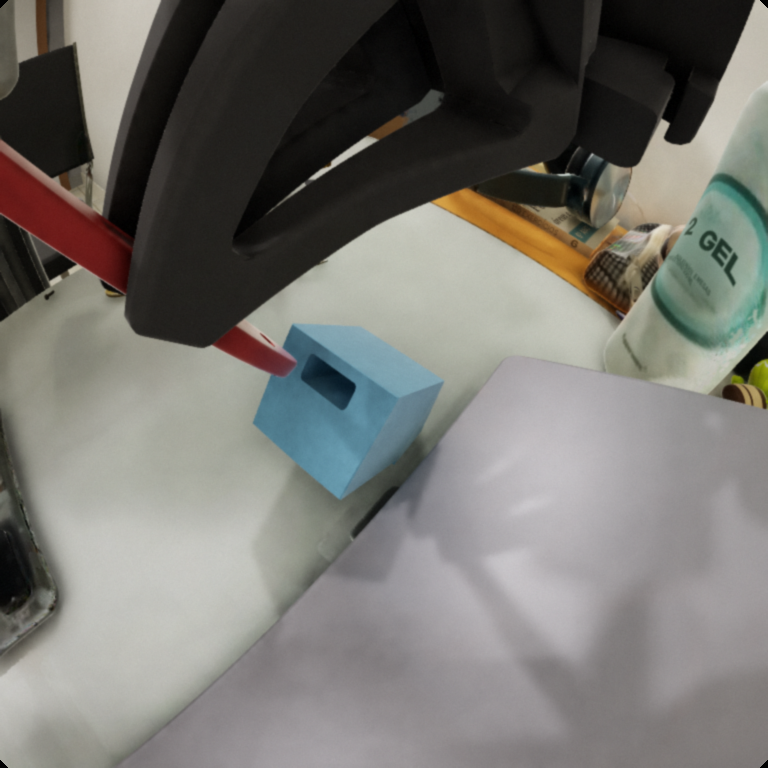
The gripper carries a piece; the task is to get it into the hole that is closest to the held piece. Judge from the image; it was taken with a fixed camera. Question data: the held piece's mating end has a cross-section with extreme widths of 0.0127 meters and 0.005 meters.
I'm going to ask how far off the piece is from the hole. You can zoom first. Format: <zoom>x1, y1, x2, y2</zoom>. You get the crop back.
<zoom>160, 260, 420, 520</zoom>
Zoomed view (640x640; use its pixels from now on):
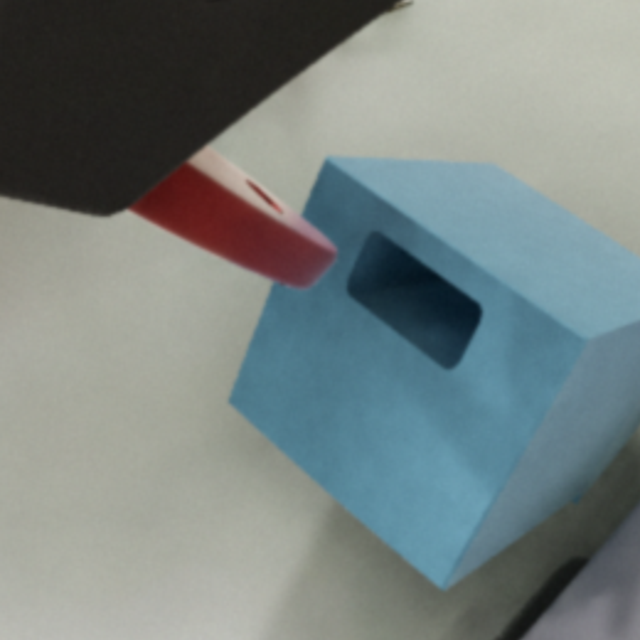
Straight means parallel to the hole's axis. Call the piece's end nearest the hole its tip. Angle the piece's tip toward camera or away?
toward
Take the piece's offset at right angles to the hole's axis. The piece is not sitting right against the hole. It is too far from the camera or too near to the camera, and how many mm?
Too far from the camera, by 6.4 mm.
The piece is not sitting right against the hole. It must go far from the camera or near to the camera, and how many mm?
Near to the camera, by 6.4 mm.
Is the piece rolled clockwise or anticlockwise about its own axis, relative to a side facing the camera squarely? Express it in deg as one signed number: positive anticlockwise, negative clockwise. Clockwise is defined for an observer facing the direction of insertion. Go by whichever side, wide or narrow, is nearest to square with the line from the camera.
-13
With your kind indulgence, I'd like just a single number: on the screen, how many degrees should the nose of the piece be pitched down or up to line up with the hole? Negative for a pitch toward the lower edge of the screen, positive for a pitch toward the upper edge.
+18°
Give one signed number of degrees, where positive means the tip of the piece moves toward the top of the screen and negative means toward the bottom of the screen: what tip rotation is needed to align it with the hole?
18
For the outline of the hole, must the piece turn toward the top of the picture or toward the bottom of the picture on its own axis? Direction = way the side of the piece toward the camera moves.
Up
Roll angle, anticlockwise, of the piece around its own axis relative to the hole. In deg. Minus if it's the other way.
-7
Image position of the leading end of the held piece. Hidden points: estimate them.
(318, 264)
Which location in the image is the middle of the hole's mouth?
(411, 299)
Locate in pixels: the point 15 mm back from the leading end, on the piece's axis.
(241, 216)
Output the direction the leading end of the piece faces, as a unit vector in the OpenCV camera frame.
[0.21, 0.23, 0.95]
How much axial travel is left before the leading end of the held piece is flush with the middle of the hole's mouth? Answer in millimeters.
5.7 mm
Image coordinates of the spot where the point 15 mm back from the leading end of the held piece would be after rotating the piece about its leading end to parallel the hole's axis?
(207, 277)
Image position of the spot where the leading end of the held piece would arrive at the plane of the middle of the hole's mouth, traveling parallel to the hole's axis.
(353, 260)
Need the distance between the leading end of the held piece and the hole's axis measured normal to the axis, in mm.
8.0
